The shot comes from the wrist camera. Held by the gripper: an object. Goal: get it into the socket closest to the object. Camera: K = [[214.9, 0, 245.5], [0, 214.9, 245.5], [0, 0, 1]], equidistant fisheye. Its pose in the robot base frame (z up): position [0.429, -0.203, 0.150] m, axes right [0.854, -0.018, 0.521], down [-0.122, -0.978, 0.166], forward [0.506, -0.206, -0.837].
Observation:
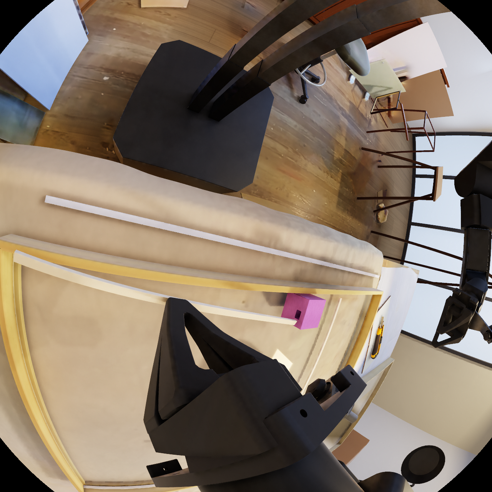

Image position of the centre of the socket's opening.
[297, 314]
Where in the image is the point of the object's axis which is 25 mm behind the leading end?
[282, 321]
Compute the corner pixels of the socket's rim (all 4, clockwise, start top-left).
[297, 309], [301, 311], [298, 320], [294, 317]
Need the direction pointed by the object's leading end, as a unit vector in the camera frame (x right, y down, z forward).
[0.68, 0.32, 0.66]
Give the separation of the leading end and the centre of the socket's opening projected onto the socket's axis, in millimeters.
7.2
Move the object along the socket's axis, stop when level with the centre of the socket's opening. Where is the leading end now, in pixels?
[298, 322]
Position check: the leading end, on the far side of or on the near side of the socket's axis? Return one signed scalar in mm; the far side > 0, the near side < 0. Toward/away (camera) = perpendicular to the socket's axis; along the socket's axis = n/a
-1.1
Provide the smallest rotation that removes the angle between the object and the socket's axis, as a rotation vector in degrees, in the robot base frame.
[-3, -8, 10]
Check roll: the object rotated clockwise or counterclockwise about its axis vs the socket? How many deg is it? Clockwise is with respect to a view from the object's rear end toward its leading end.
Can't tell exactly from this view: probably between 51 degrees clockwise and 4 degrees counterclockwise. I'd look again from closer, or from another side.
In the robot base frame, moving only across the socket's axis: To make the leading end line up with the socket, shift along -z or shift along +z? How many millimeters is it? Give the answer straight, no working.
4.9 mm -z
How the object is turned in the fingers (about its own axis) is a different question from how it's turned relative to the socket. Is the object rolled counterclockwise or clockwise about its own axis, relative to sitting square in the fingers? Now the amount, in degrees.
Hard to tell from this view: probably between 33 degrees clockwise and 23 degrees counterclockwise. A closer look or another angle would help.
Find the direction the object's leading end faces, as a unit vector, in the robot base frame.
[0.87, -0.46, -0.14]
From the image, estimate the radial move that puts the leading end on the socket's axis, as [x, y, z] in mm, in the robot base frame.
[2.4, 7.2, -4.9]
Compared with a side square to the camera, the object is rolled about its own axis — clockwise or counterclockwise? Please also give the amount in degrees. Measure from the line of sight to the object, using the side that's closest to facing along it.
Unclear from this view: somewhere between 48 degrees clockwise and 8 degrees counterclockwise. A closer look or another angle would help.
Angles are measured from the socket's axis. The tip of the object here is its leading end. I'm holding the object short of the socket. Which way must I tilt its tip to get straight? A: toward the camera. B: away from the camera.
A
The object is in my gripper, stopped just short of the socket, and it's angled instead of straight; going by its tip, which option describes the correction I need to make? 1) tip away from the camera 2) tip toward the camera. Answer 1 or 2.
2
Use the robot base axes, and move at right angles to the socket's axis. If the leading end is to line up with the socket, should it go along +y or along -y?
+y
